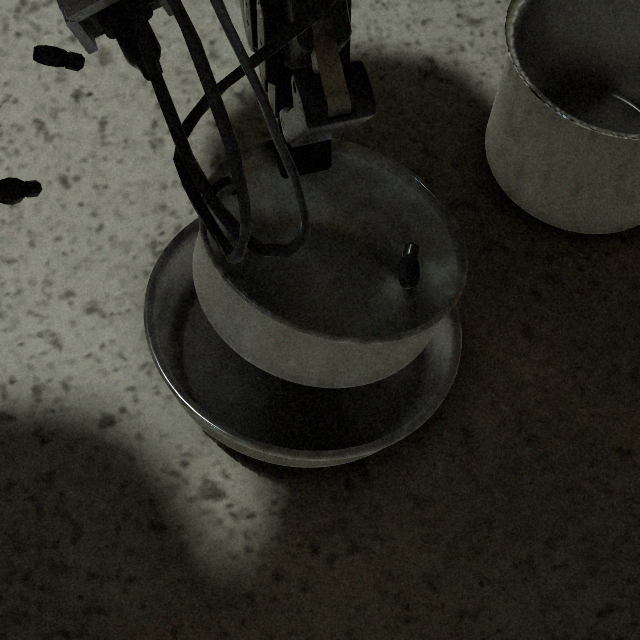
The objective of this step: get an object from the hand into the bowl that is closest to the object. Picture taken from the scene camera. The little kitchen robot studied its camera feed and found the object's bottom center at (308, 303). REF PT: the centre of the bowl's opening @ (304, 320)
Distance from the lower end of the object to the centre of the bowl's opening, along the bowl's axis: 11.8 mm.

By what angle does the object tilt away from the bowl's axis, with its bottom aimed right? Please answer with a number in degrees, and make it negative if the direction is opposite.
-5

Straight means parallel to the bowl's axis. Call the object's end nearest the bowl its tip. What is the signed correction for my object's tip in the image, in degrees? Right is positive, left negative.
5°

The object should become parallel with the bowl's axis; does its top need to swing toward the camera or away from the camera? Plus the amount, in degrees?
toward, 8°

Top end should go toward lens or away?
toward

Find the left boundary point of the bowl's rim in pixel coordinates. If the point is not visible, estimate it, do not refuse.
(156, 281)

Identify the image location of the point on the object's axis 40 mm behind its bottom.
(333, 238)

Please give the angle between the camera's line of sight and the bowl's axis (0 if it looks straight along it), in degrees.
35°

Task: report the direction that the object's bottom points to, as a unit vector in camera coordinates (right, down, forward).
[-0.25, 0.64, 0.72]

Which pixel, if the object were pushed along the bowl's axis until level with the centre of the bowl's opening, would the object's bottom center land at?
(304, 319)

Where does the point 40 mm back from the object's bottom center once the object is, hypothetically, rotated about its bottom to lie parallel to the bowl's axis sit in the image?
(323, 246)
